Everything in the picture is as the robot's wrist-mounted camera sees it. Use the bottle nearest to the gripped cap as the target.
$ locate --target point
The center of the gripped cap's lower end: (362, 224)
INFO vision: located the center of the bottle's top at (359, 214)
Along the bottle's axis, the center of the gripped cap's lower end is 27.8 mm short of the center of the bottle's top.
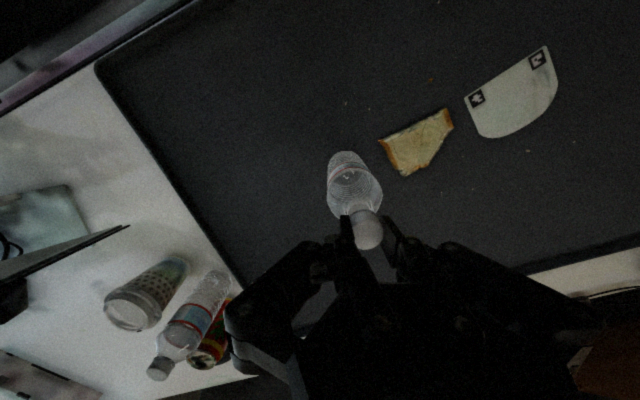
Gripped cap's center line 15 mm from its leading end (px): (366, 234)
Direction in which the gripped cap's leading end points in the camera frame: [0.01, -0.35, 0.94]
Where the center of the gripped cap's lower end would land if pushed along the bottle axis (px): (358, 210)
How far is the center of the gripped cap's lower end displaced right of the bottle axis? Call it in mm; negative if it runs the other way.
0
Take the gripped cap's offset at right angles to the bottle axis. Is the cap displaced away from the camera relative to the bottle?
No
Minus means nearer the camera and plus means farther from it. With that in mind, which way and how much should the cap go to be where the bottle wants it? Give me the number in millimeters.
+5 mm
